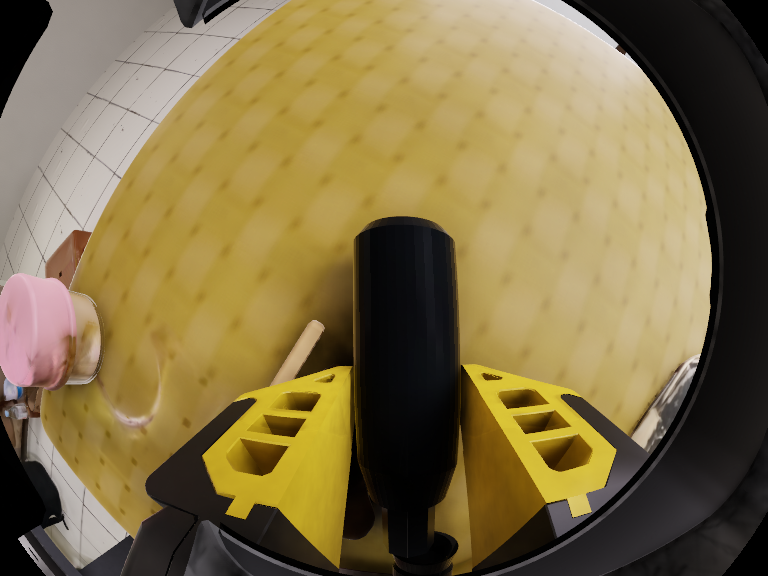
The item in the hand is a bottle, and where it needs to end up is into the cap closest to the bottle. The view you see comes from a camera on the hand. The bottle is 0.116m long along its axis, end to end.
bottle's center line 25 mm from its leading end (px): (409, 490)

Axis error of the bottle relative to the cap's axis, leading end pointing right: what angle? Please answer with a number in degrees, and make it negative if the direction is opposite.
1

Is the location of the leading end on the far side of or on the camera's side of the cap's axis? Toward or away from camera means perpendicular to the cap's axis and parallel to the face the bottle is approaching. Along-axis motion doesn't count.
camera's side

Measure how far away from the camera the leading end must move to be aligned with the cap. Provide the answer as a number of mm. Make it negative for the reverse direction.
2.9
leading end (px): (408, 543)

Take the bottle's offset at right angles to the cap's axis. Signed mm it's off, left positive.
6.3 mm
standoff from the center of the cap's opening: 4.4 mm

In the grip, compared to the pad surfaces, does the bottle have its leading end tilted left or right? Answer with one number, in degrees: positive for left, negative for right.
-1
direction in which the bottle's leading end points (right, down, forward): [0.02, 0.99, -0.15]
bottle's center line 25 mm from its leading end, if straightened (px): (410, 490)
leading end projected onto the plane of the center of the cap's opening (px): (408, 551)
